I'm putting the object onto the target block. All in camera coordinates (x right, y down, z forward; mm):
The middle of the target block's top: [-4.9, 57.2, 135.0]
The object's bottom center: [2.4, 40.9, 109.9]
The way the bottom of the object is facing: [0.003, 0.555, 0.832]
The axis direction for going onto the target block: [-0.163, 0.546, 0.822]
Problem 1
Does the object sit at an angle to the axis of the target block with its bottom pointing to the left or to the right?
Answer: Right

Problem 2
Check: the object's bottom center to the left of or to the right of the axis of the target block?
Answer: Right

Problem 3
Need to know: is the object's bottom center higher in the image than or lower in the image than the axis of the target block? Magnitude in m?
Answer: 0.000 m
